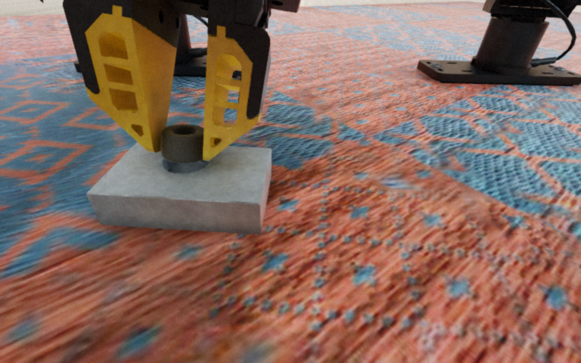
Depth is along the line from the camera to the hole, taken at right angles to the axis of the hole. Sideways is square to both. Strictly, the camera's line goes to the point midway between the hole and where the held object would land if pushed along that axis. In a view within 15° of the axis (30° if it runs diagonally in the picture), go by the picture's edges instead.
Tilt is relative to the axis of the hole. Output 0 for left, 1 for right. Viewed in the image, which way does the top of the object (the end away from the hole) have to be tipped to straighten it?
0
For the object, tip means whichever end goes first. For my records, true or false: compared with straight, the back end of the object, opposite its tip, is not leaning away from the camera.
False
